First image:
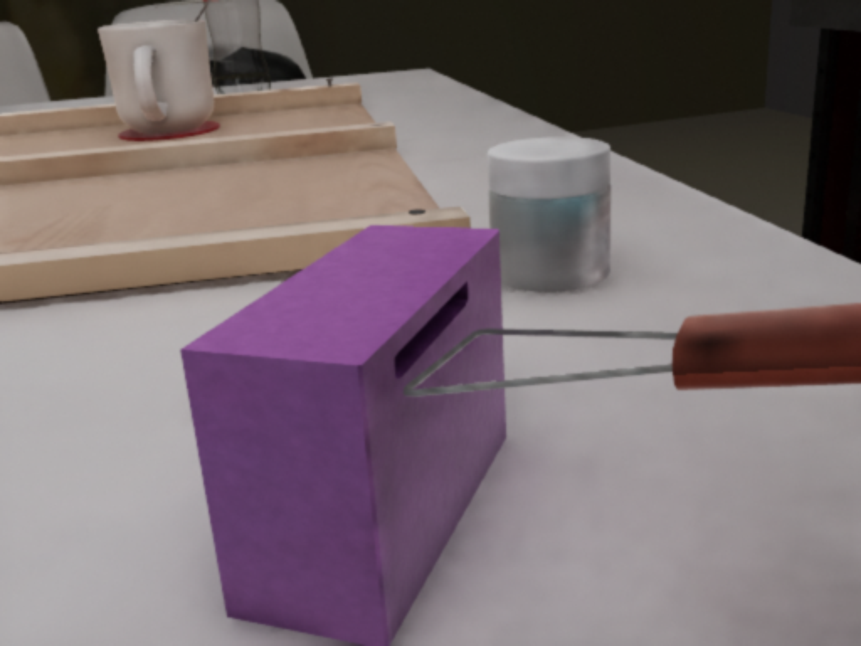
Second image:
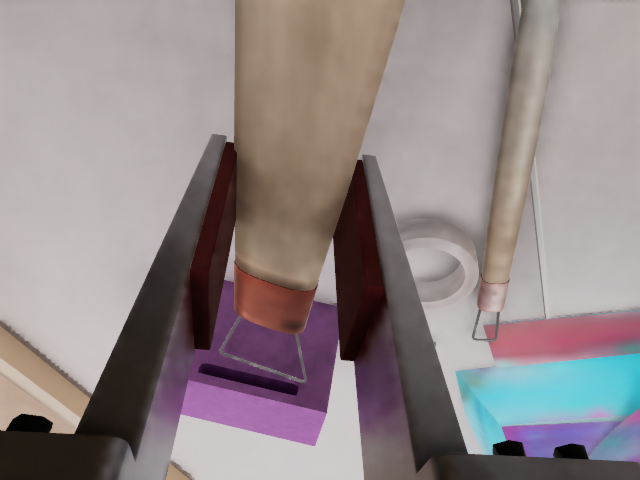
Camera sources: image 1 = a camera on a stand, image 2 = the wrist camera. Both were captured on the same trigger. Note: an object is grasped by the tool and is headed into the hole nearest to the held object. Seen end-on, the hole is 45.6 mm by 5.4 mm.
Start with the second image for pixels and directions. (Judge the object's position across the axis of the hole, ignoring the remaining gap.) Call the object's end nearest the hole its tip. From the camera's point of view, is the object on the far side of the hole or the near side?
The far side

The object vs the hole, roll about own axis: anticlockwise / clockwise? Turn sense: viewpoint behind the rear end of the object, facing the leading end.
Clockwise

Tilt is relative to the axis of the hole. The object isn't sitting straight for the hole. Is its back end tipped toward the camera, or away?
Toward

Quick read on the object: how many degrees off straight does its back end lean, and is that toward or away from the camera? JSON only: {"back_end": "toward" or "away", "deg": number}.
{"back_end": "toward", "deg": 9.3}

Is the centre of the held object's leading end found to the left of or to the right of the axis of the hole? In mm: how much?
5.7 mm right

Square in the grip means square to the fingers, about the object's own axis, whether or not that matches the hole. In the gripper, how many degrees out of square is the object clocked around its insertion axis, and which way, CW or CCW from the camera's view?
15.7° CW

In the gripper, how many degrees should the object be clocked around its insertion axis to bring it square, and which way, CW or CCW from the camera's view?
15.7° CCW
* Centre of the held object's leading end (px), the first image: [440, 359]
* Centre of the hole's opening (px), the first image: [435, 326]
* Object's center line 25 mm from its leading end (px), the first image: [558, 353]
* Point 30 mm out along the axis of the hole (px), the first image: [579, 336]
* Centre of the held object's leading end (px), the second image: [262, 368]
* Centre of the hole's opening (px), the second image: [248, 378]
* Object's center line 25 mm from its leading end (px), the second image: [266, 345]
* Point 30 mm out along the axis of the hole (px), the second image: [251, 340]
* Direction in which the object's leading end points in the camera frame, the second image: [-0.16, 0.61, 0.78]
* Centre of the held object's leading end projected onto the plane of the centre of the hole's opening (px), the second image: [262, 370]
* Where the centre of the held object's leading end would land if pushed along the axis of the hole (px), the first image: [429, 358]
